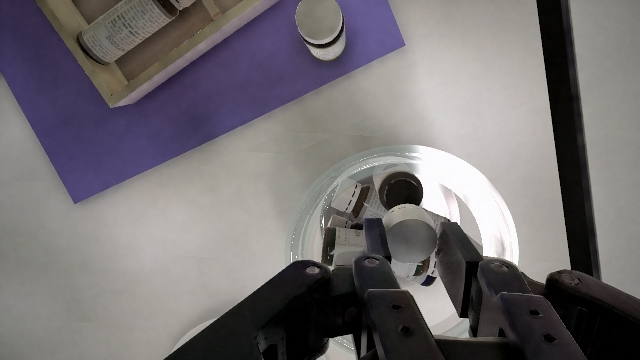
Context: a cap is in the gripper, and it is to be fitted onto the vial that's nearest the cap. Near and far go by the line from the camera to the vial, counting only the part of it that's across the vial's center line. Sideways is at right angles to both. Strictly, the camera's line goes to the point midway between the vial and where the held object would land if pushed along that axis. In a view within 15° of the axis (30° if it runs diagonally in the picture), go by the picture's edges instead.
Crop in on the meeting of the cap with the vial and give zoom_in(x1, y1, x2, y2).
zoom_in(360, 170, 460, 270)
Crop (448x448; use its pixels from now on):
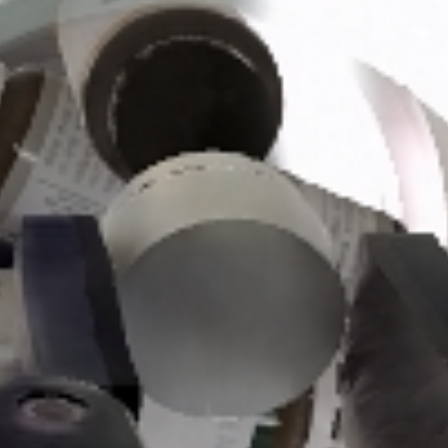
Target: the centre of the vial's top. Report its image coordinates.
(193, 123)
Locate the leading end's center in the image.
(205, 247)
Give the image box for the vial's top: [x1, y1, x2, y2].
[114, 46, 273, 199]
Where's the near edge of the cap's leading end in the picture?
(159, 161)
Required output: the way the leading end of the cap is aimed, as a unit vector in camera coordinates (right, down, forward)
[0.06, -0.40, 0.92]
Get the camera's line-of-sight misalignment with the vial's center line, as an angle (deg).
15.3
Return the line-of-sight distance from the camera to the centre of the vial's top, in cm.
21.0 cm
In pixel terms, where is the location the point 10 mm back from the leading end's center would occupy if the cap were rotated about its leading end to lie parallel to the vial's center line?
(220, 280)
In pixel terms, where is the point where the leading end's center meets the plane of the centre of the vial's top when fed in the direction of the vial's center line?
(163, 154)
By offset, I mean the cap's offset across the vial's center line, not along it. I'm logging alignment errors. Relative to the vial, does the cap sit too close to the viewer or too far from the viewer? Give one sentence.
It sits too far from the viewer.
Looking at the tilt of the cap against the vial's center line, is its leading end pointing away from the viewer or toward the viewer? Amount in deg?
11.3° toward
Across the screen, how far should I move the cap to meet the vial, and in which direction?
4.7 mm to the right
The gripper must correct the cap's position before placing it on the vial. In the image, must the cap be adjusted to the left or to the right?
To the right
